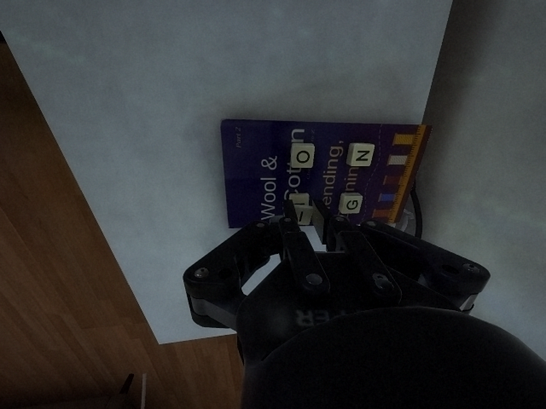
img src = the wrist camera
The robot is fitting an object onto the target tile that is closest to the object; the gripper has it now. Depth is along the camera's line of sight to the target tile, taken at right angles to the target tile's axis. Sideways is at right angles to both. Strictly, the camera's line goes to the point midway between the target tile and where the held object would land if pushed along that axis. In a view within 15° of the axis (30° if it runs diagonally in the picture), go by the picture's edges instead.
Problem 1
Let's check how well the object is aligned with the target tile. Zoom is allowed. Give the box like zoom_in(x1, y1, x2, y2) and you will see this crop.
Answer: zoom_in(240, 160, 340, 260)
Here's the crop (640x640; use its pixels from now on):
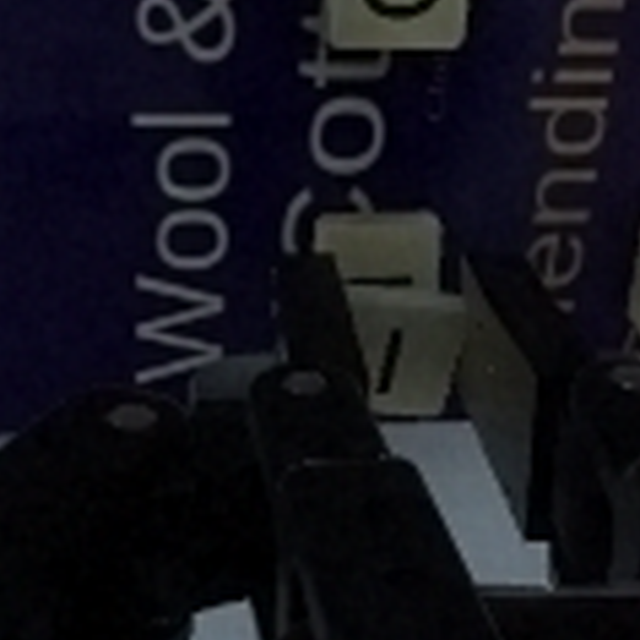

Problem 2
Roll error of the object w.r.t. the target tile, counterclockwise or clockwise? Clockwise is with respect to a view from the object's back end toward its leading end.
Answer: clockwise

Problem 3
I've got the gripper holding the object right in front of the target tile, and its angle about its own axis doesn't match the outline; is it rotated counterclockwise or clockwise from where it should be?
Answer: It's rotated 6.5° clockwise from where it should be.

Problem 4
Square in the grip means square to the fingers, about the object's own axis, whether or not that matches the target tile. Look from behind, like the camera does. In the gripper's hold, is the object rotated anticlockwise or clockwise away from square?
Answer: It's rotated clockwise by 6.9 degrees.

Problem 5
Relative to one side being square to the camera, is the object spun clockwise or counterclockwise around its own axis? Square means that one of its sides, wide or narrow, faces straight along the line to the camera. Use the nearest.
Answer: clockwise

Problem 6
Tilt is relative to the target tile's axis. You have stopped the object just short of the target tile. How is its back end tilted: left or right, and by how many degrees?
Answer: Left, 8.5°

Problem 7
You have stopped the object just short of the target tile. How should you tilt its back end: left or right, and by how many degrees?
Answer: Right, 8.5°
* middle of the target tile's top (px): [378, 281]
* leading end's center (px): [385, 343]
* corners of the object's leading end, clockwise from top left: [330, 280], [467, 294], [435, 402], [307, 390]
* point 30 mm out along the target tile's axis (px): [431, 376]
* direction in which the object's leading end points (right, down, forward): [-0.02, -0.55, 0.83]
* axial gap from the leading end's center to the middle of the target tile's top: 16.5 mm
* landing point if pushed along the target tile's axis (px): [360, 293]
